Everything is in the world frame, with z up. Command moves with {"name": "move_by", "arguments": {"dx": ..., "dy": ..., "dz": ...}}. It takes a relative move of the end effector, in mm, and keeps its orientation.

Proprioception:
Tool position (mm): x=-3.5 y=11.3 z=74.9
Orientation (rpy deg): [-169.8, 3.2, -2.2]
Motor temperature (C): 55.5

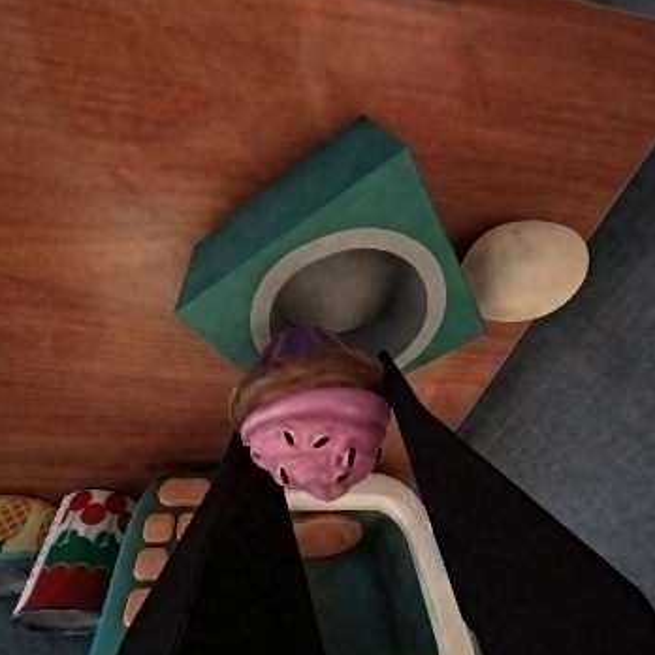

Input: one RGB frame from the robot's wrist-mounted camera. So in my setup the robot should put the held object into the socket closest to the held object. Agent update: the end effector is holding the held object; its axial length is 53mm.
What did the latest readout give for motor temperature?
55.5 C

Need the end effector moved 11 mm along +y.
{"name": "move_by", "arguments": {"dx": 0.0, "dy": 11.0, "dz": 0.0}}
